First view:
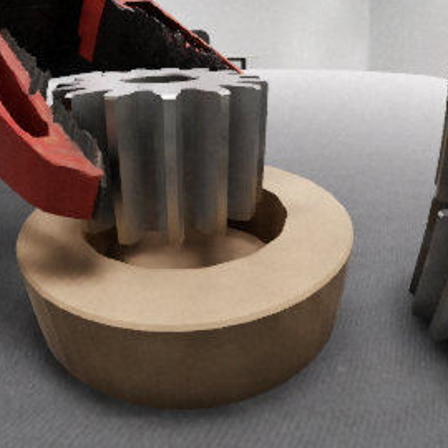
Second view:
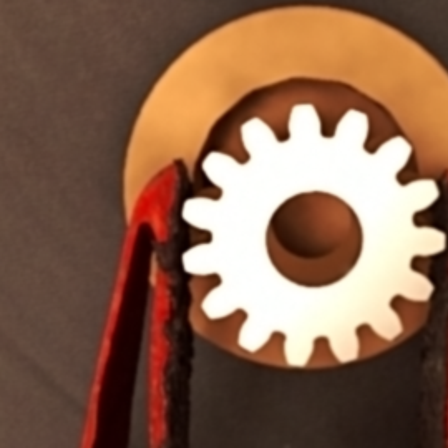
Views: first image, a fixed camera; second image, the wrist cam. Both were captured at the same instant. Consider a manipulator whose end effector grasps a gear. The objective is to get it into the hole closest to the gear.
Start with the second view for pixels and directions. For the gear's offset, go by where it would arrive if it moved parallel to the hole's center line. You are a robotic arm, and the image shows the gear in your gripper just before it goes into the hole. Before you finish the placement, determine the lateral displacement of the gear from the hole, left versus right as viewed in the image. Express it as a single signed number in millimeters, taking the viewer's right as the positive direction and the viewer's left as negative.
+0.8 mm

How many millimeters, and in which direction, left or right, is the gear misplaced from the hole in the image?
0.8 mm, right

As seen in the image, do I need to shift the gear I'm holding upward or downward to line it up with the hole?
upward

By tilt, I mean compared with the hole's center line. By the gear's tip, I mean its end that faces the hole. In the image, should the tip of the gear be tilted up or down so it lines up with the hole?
up
